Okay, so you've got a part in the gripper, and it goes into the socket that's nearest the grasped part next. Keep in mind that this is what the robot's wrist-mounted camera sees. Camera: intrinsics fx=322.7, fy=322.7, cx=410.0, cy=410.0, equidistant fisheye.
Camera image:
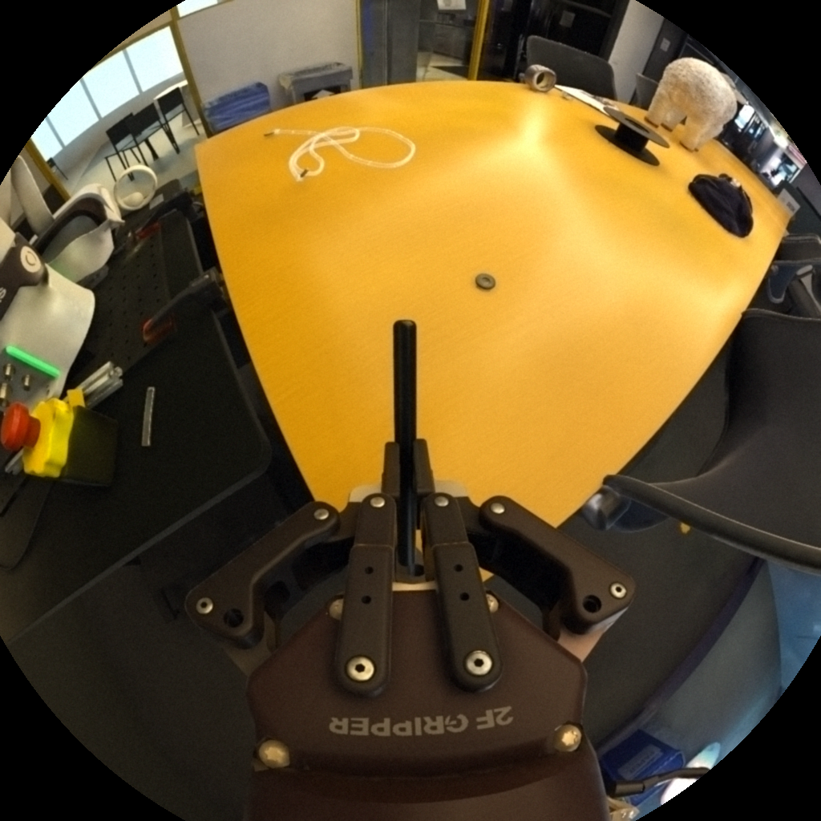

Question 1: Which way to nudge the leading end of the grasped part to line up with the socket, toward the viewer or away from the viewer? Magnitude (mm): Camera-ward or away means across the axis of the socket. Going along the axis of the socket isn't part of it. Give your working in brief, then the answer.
Leading end at [406, 563], socket at [416, 570]
Gap along the axis ≈ 6.6 mm
Pushed straight in, it lands at [406, 571]
Its miss has a component of 1.8 px toward the viewer
Scale that way ≈ 1.16 px/mm
Offset = 1.8 / 1.16 = 1.6 mm
Answer: away, 1.6 mm
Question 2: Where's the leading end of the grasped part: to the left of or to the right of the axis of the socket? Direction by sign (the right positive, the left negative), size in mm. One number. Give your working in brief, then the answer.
Leading end at [406, 563], socket at [416, 570]
Gap along the axis ≈ 6.6 mm
Pushed straight in, it lands at [406, 571]
Its miss has a component of 9.8 px to the left
Scale that way ≈ 1.82 px/mm
Offset = 9.8 / 1.82 = 5.4 mm
Answer: -5.4
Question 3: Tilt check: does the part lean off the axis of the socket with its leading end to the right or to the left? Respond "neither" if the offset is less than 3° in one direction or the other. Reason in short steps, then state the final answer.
Leading end at [406, 563]
50 mm back along its center line: [405, 481]
If it were straight, that would be at [406, 481]
The difference has a component of 0.4 px to the left
At about 2.13 px/mm, that's 0.4 / 2.13 = 0.2 mm
Its tail end leans asin(0.2 / 50) = 0° that way
Answer: neither
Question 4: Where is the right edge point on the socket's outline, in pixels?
[426, 570]
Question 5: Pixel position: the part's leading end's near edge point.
[406, 568]
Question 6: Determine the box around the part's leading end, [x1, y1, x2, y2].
[398, 557, 415, 568]
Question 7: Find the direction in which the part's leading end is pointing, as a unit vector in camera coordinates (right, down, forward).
[0.00, 0.97, 0.23]
